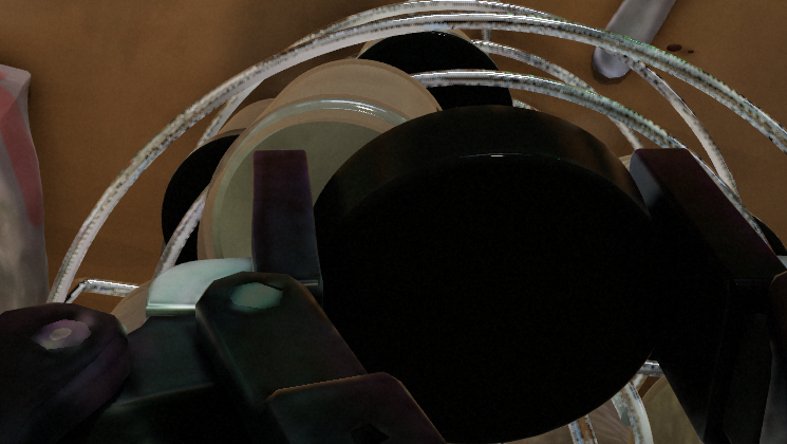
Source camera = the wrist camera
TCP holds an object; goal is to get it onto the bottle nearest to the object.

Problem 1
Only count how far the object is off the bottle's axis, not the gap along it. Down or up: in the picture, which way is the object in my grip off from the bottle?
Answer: up
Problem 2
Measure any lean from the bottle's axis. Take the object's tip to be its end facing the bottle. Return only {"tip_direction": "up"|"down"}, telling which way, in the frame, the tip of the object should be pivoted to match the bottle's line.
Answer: {"tip_direction": "down"}
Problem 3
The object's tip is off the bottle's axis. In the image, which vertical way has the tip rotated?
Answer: Up
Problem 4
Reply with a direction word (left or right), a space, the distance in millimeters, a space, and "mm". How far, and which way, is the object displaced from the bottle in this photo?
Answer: right 20.4 mm
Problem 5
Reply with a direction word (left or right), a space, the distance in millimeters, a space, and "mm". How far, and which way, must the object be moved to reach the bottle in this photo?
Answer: left 20.4 mm
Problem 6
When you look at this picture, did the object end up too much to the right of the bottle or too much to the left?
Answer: right
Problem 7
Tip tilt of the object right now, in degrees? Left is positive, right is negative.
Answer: +6°
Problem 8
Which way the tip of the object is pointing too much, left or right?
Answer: It points too much to the left.
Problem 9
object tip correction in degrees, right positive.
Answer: 6
